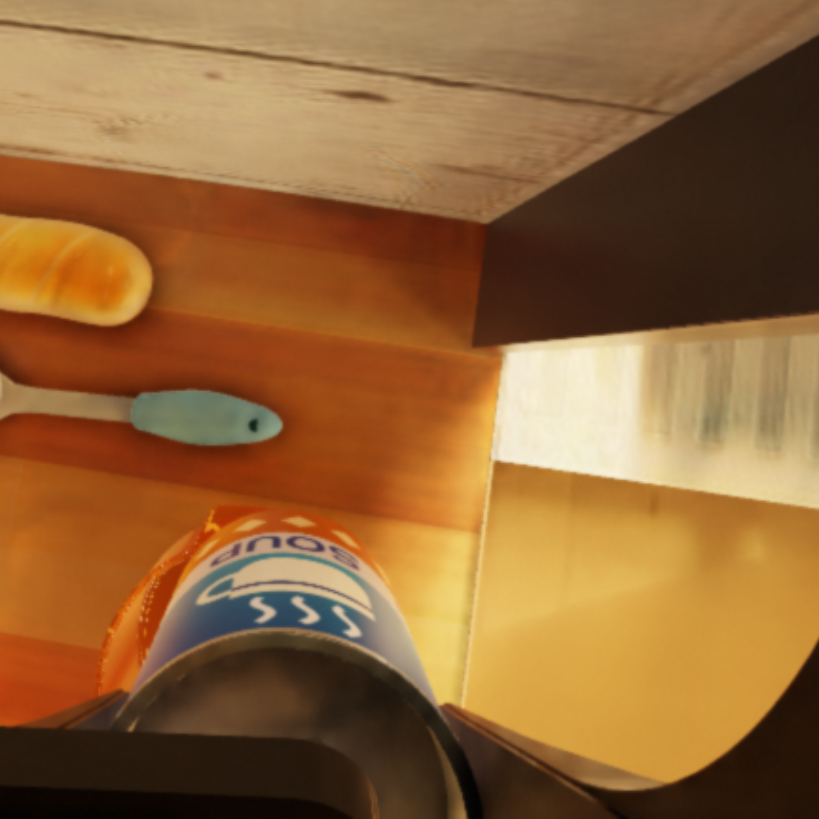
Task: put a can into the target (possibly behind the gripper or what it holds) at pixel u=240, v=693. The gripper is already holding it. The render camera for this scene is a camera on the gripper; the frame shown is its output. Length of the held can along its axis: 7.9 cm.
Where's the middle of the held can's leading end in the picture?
[284, 626]

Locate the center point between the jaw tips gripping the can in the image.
[277, 715]

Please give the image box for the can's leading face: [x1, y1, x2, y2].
[170, 509, 399, 747]

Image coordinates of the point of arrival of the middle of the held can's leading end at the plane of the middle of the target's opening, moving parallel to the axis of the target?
[284, 622]

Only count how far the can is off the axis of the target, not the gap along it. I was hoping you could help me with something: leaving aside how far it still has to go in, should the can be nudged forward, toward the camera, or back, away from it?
back

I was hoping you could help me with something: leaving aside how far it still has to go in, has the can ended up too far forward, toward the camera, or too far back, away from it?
forward
